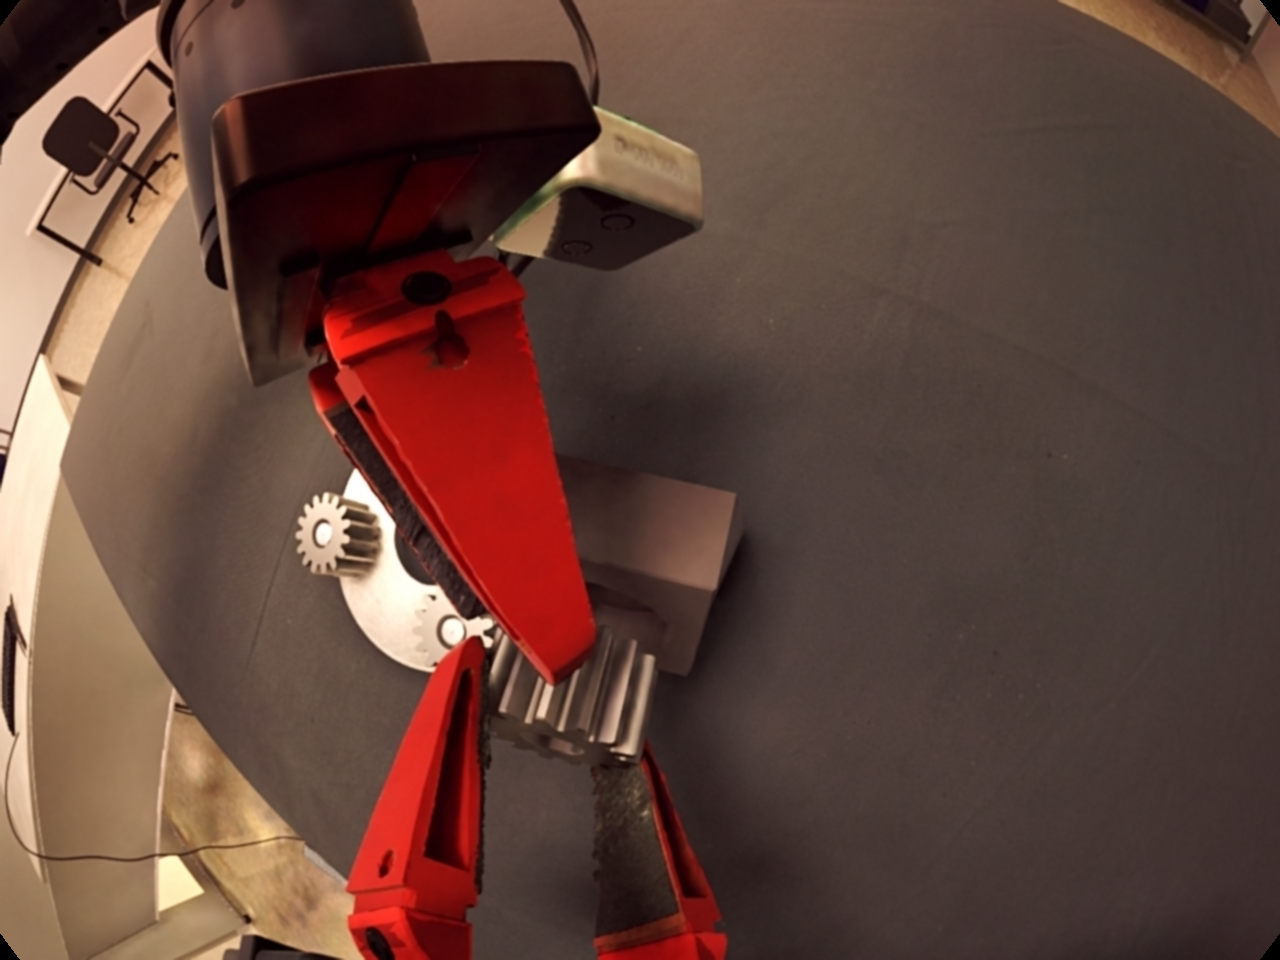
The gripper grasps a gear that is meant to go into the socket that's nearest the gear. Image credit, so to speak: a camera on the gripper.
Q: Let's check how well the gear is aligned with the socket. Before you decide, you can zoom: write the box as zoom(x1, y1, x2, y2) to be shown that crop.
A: zoom(390, 430, 800, 840)
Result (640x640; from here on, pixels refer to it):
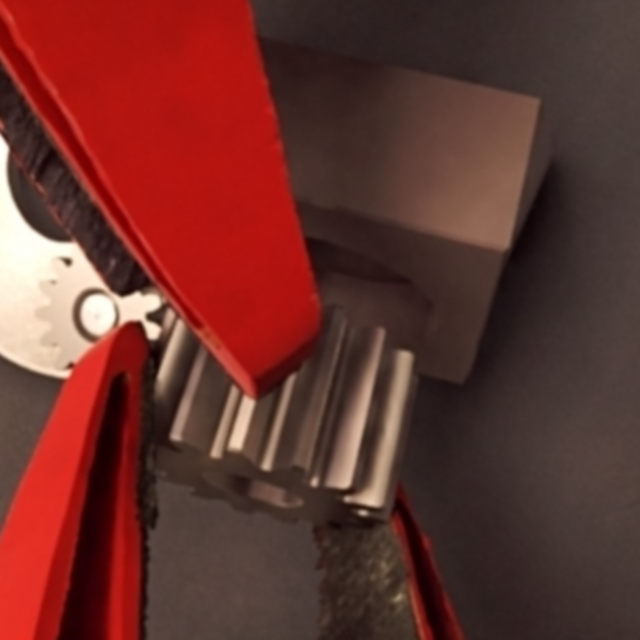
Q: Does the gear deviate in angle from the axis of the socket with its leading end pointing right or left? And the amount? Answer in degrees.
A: 3° left
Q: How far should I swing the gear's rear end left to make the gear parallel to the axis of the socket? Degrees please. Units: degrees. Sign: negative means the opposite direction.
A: 3
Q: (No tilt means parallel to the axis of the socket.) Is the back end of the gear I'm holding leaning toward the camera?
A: Yes.
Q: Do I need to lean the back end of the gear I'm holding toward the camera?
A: No.
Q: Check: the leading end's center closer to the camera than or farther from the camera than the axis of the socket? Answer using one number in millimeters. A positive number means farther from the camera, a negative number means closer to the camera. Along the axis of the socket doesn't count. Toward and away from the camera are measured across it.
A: -20
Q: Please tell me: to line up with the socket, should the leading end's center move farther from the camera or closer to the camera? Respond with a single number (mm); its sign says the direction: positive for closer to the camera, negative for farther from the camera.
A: -20
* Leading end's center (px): [292, 347]
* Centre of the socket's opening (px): [326, 293]
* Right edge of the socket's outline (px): [435, 330]
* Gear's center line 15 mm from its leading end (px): [268, 430]
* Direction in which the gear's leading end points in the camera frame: [0.19, -0.72, 0.66]
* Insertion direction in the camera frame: [0.26, -0.74, 0.62]
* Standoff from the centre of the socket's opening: 20 mm
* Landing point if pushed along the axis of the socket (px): [328, 247]
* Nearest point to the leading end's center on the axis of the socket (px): [294, 384]
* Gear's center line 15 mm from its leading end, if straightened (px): [263, 430]
